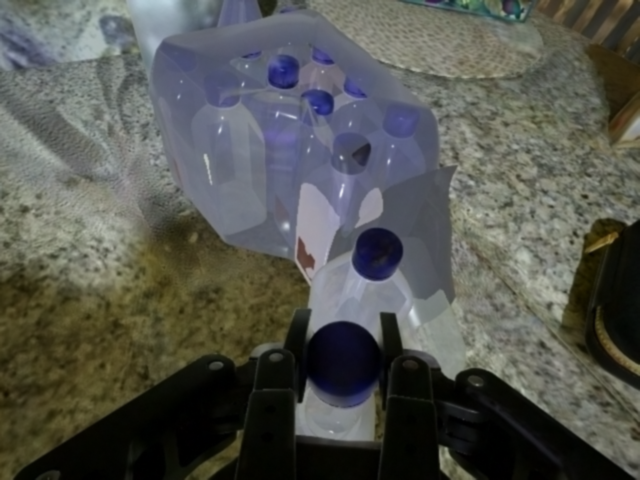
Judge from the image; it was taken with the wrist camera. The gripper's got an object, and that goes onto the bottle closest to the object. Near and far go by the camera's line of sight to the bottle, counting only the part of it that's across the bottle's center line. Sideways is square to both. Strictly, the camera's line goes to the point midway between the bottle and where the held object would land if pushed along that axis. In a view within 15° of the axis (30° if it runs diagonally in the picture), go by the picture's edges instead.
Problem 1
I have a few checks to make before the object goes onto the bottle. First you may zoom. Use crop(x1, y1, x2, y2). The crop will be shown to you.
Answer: crop(250, 310, 420, 480)
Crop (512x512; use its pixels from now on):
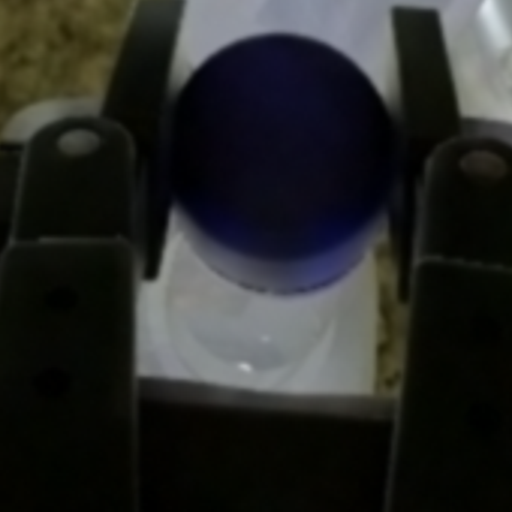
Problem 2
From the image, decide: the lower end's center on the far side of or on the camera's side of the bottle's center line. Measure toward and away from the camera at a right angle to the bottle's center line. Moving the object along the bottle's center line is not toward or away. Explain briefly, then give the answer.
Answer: Lower end at [280, 184], bottle at [256, 276]
Gap along the axis ≈ 22.7 mm
Pushed straight on, it lands at [257, 231]
Its miss has a component of 39.9 px away from the camera
Scale that way ≈ 6.47 px/mm
Offset = 39.9 / 6.47 = 6.2 mm
Answer: Far side
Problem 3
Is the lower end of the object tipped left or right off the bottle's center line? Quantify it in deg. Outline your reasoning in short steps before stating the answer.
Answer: Lower end at [280, 184]
20 mm back along its center line: [278, 131]
If it were straight, that would be at [304, 134]
The difference has a component of 24.4 px left
At about 7.98 px/mm, that's 24.4 / 7.98 = 3.1 mm
Its top leans asin(3.1 / 20) = 9° that way, so its lower end points right
Answer: Right, 9 deg
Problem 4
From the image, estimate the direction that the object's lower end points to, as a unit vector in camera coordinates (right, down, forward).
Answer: [0.06, 0.62, 0.78]
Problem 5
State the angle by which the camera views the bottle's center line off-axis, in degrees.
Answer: 16 deg
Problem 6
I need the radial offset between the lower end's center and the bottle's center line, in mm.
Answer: 6.8 mm
